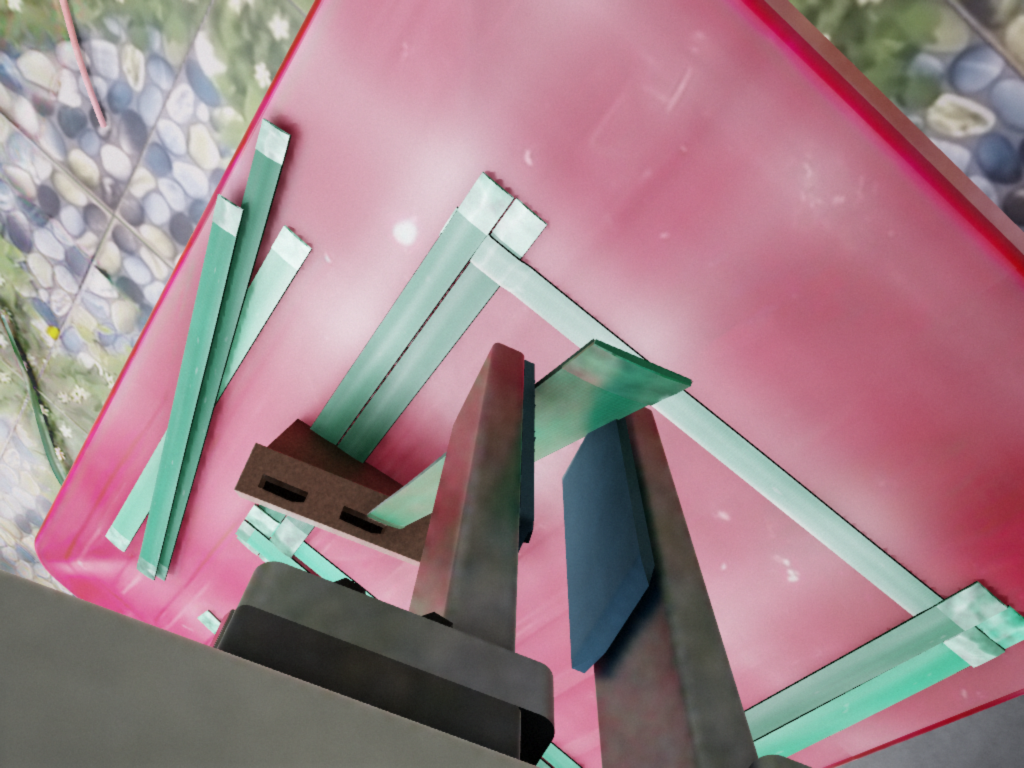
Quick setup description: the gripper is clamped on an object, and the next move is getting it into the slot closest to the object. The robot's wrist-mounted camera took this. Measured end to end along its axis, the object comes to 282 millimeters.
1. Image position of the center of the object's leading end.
[383, 522]
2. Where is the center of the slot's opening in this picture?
[363, 521]
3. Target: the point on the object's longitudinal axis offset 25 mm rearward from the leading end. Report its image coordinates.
[391, 517]
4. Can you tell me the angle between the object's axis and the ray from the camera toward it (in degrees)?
9°
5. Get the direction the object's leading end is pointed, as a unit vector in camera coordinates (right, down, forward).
[-0.26, 0.22, 0.94]
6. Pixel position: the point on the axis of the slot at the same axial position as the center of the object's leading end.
[364, 520]
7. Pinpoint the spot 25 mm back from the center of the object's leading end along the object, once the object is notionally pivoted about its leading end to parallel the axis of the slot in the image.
[388, 518]
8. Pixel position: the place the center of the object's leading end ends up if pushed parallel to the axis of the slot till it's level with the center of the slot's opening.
[382, 523]
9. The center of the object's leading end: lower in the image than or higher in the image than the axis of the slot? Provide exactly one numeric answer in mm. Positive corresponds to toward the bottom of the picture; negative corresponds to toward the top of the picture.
+0.5
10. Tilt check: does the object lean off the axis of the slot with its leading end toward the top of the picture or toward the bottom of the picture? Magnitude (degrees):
down, 1°
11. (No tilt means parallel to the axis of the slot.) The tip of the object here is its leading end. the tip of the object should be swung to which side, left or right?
right
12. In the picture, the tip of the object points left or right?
left
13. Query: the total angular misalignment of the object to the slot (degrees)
3°
